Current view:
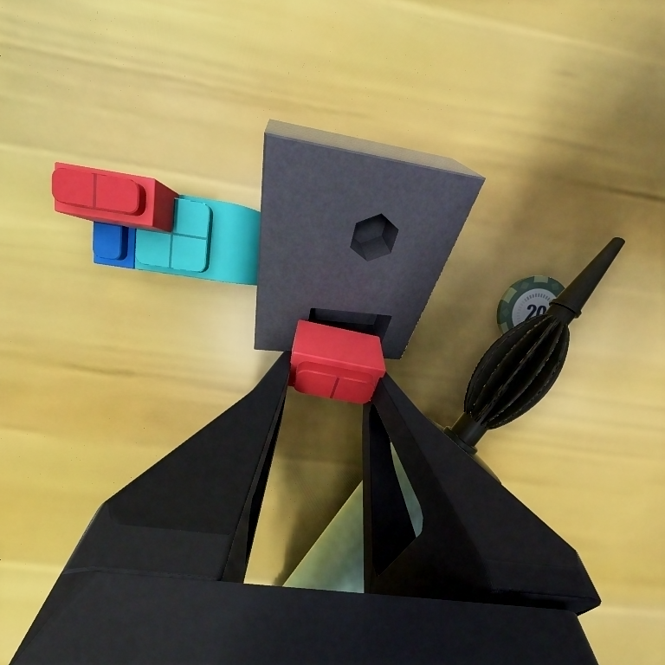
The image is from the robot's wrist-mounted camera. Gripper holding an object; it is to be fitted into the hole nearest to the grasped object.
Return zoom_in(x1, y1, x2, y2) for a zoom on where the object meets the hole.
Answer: zoom_in(260, 250, 480, 470)
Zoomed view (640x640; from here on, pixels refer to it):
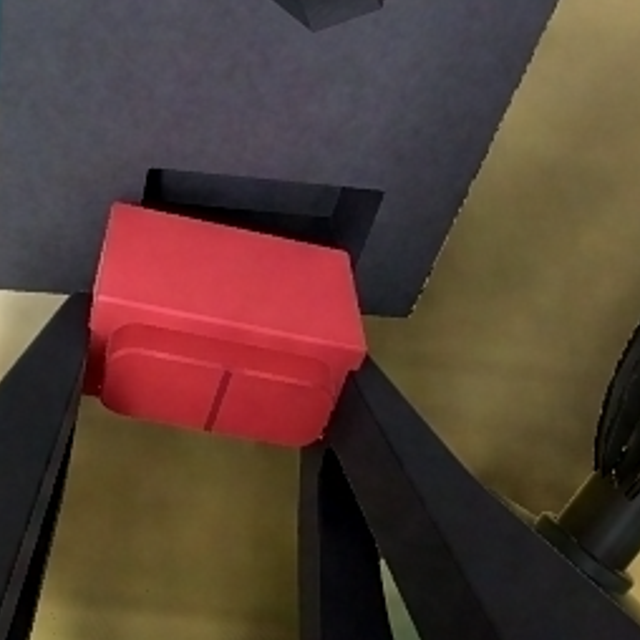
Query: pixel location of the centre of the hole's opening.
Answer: x=256, y=227
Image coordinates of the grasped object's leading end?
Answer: x=218, y=273
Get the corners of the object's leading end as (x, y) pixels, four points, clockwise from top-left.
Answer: x=113, y=200, x=349, y=251, x=313, y=338, x=92, y=293
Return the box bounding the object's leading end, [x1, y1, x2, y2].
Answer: [92, 200, 349, 338]
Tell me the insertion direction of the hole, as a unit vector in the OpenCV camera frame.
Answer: [-0.10, -0.65, 0.75]
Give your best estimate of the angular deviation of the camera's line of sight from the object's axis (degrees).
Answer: 37
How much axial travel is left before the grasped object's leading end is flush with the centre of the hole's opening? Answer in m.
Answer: 0.0058 m
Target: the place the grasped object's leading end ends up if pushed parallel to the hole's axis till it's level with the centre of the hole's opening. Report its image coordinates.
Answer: x=214, y=245
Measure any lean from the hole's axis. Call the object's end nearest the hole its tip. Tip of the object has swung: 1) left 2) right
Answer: 2
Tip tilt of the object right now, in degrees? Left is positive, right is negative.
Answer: -5°
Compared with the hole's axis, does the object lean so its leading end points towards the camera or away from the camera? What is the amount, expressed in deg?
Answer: 7° away
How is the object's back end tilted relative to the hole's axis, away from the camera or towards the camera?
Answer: towards
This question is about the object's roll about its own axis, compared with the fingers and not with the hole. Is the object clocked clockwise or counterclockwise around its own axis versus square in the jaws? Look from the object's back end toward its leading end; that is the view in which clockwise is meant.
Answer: clockwise
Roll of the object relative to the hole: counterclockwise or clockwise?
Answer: clockwise
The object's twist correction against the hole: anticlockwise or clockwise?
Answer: The twist correction is anticlockwise.
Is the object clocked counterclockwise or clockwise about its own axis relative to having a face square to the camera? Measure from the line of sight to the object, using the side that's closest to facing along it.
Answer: clockwise
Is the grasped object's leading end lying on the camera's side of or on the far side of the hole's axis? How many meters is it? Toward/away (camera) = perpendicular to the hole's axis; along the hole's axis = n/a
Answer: 0.0018 m to the far side
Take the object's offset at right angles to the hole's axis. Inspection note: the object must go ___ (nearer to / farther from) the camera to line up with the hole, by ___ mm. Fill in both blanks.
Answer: Nearer to, 1.8 mm
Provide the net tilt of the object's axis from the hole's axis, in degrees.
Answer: 9
